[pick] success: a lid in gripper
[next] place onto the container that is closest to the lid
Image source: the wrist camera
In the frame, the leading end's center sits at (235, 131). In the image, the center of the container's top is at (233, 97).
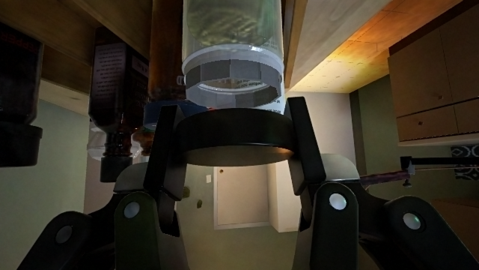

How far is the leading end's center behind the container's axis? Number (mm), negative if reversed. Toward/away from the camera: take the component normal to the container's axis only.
-2

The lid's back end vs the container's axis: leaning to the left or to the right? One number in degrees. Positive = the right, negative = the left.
1

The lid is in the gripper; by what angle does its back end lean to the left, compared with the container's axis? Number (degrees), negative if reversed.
-1

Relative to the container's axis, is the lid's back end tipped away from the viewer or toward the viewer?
Toward

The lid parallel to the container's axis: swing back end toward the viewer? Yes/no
No
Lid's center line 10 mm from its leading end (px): (235, 153)
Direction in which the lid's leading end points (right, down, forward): [-0.04, -0.96, 0.29]
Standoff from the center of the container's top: 16 mm
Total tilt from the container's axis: 9 degrees
